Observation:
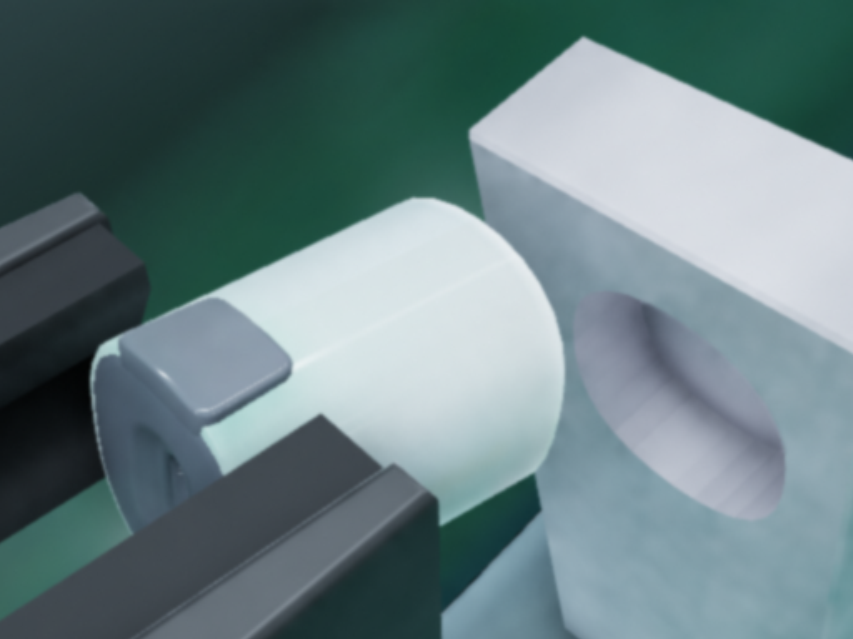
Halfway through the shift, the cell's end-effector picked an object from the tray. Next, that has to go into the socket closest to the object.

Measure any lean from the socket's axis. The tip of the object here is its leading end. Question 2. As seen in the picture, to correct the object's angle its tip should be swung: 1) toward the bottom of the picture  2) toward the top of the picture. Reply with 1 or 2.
2
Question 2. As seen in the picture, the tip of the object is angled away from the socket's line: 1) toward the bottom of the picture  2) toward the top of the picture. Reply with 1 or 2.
1
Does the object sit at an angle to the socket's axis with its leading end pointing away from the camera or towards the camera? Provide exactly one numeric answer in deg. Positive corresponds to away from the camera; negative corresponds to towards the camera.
+16
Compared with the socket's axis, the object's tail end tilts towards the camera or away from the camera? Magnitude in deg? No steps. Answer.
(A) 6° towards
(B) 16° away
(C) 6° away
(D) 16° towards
D
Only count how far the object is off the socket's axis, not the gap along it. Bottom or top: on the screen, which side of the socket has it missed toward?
top
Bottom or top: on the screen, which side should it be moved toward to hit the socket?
bottom
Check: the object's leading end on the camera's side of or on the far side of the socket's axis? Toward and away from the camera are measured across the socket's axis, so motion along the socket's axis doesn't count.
Camera's side
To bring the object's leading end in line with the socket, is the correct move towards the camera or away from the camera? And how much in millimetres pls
Away, 7 mm
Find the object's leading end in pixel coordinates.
[461, 343]
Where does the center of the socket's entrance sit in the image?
[673, 409]
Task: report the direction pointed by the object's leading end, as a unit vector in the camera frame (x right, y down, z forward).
[0.79, -0.43, 0.43]
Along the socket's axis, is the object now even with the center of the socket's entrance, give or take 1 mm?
No
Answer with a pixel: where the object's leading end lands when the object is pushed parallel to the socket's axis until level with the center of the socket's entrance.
[566, 252]
